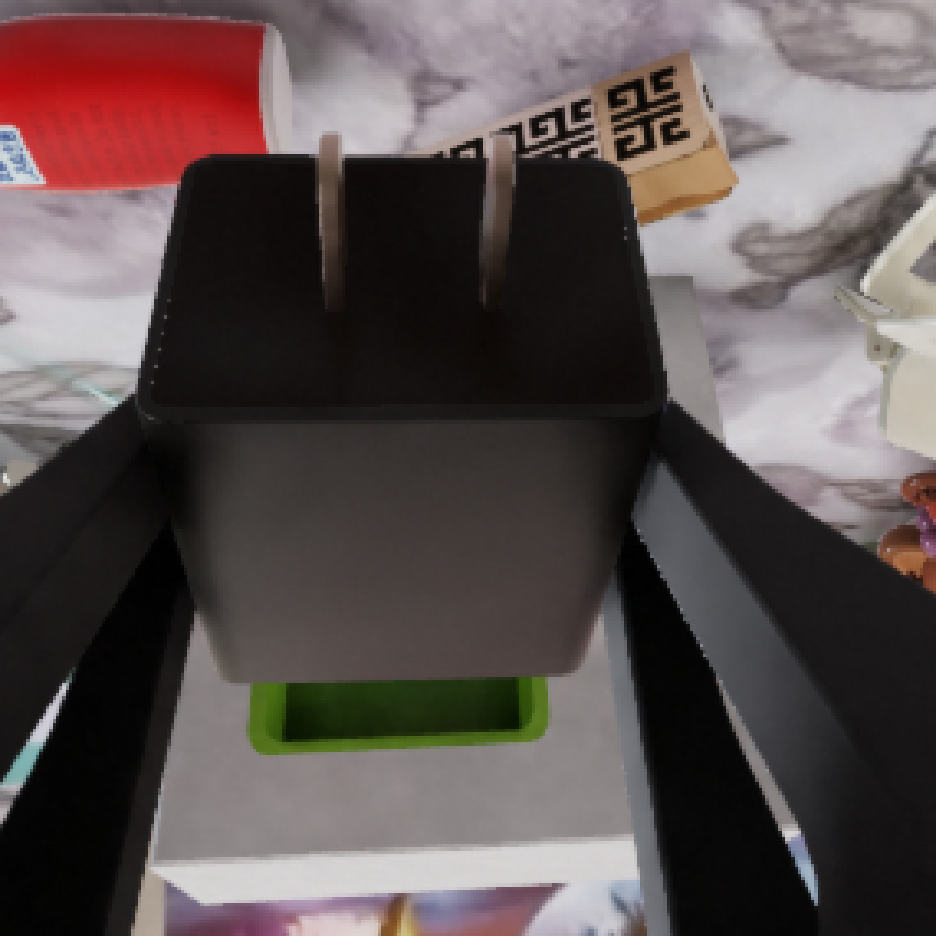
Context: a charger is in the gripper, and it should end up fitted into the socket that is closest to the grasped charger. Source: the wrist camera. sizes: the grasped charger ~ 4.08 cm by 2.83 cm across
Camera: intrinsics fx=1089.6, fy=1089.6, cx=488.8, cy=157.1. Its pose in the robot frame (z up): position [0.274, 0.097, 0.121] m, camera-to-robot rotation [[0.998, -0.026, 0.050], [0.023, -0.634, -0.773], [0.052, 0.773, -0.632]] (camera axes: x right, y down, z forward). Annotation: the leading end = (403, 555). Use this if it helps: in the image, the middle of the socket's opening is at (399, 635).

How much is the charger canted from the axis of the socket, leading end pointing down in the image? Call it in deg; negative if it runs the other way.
6
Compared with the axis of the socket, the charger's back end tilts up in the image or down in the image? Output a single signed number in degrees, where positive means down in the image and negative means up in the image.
-6
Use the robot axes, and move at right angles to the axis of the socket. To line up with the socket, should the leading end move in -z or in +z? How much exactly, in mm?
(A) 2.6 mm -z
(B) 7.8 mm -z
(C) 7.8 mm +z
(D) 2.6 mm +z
B
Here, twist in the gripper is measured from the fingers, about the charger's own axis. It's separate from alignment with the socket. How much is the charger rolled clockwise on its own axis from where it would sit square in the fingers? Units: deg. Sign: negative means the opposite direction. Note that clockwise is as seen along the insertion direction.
-1
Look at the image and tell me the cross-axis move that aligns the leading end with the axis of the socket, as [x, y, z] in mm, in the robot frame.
[-1.4, 0.0, -7.8]
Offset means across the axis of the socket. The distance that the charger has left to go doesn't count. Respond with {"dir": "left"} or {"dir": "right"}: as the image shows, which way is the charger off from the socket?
{"dir": "right"}
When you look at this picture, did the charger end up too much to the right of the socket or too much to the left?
right
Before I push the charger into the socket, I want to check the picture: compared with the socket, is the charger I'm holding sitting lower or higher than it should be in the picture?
lower
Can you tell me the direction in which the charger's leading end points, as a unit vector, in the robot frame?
[-0.05, -0.99, 0.11]
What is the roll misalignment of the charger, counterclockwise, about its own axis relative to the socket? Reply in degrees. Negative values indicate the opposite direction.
-1
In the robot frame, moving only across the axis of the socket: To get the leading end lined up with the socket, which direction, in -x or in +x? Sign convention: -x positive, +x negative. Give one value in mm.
1.4
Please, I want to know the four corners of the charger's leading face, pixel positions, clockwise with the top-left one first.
(239, 449), (564, 445), (590, 676), (209, 687)
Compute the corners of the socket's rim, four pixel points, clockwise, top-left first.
(275, 549), (521, 540), (535, 729), (262, 743)
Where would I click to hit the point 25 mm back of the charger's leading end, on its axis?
(405, 441)
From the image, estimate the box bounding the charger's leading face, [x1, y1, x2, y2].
[209, 445, 590, 687]
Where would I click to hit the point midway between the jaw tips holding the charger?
(406, 402)
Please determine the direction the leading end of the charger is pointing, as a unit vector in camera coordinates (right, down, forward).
[-0.06, 0.71, 0.70]
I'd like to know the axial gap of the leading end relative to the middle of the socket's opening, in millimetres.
59.2
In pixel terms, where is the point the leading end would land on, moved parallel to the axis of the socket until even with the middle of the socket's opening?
(408, 687)
